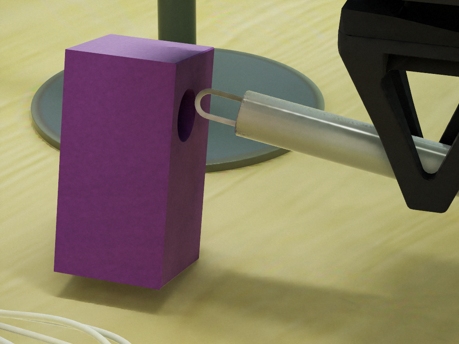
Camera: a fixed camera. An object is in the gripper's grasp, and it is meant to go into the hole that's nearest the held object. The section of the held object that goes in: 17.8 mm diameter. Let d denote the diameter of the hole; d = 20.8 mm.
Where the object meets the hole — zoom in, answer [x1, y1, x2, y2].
[130, 10, 360, 240]
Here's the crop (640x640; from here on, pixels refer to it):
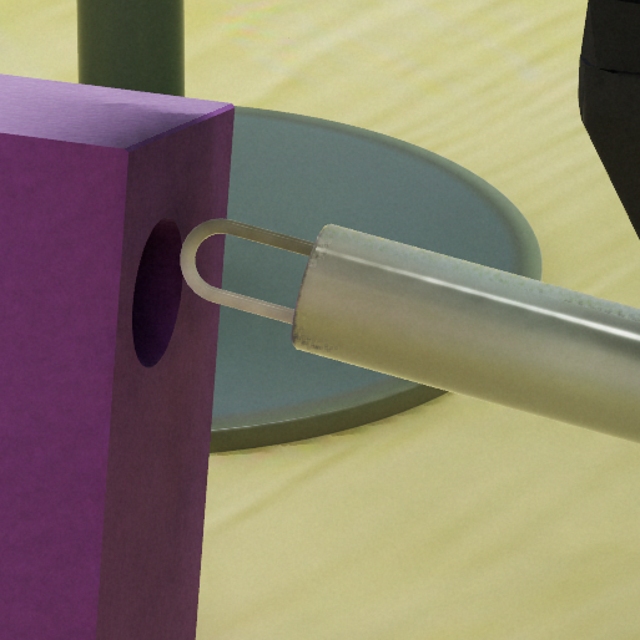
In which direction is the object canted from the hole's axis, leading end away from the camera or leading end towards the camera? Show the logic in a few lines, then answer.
If it were straight, the object would be seen about 72° from end-on
It's seen about 80° from end-on
Its tail end leans 80 - 72 = 8° away from the camera, so its leading end points towards the camera
Final answer: towards
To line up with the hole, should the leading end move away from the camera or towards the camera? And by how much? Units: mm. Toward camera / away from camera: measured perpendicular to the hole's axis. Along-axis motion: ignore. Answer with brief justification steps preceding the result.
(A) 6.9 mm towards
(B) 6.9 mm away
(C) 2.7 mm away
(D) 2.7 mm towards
Leading end at (181, 249), hole at (158, 292)
Gap along the axis ≈ 1.6 mm
Pushed straight in, it lands at (170, 248)
Its miss has a component of 6.1 px away from the camera
Scale that way ≈ 2.25 px/mm
Offset = 6.1 / 2.25 = 2.7 mm
Final answer: D
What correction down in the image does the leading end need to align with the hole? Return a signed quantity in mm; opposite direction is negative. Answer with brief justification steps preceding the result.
Leading end at (181, 249), hole at (158, 292)
Gap along the axis ≈ 1.6 mm
Pushed straight in, it lands at (170, 248)
Its miss has a component of 45.5 px up in the image
Scale that way ≈ 7.28 px/mm
Offset = 45.5 / 7.28 = 6.2 mm
Final answer: 6.2
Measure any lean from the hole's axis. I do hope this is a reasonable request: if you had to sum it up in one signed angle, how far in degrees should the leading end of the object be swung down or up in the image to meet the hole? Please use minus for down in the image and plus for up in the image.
-7°
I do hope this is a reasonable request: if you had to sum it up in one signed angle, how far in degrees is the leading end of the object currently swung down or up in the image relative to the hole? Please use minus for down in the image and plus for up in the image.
+7°
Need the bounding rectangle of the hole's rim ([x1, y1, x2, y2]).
[132, 217, 183, 367]
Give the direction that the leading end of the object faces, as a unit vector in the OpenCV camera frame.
[-0.95, -0.27, 0.14]
